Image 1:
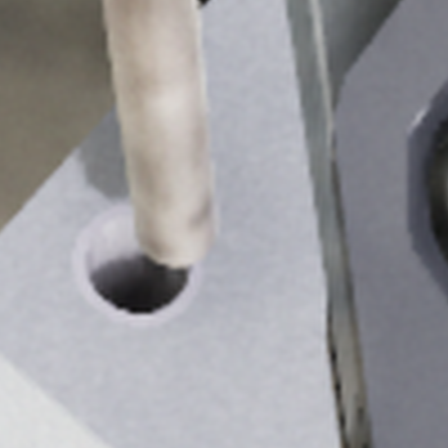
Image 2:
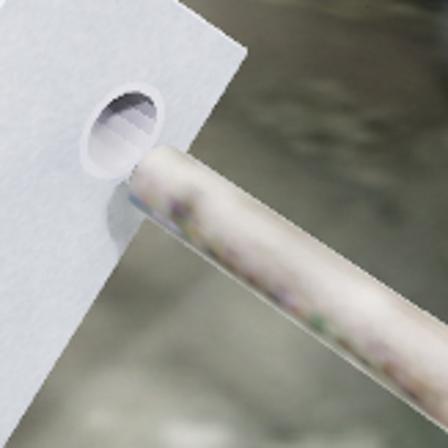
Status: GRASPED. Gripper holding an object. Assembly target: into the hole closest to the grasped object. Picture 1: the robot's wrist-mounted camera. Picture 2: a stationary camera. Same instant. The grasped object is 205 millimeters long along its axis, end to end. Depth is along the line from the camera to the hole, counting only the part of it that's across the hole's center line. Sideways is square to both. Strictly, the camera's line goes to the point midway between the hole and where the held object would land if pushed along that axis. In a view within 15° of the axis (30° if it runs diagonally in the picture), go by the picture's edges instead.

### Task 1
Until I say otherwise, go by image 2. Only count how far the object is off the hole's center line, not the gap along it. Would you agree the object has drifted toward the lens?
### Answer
Yes
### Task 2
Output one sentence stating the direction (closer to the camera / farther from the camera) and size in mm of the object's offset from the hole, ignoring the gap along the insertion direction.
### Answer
The object is 3.7 mm closer to the camera.
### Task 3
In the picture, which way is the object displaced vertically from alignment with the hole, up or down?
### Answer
Down
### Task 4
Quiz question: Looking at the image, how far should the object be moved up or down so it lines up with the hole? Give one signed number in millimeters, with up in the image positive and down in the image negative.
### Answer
+2.0 mm
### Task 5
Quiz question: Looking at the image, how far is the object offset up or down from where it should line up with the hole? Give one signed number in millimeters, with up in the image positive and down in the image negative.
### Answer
-2.0 mm
